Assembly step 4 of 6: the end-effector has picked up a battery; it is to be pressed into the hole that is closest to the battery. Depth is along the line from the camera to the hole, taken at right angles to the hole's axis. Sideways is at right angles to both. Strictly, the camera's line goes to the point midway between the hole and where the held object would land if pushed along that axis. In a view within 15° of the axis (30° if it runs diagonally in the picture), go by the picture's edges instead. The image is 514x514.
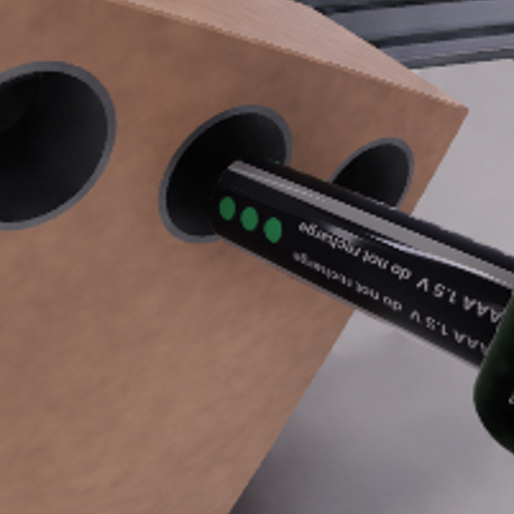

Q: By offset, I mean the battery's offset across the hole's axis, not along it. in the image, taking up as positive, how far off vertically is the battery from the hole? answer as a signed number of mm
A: -0.7 mm

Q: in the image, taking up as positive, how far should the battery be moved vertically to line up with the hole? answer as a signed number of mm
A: +0.7 mm

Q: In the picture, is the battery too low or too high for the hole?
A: It's too low in the picture.

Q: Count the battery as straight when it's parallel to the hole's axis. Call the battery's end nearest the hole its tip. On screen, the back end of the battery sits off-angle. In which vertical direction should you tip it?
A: Down
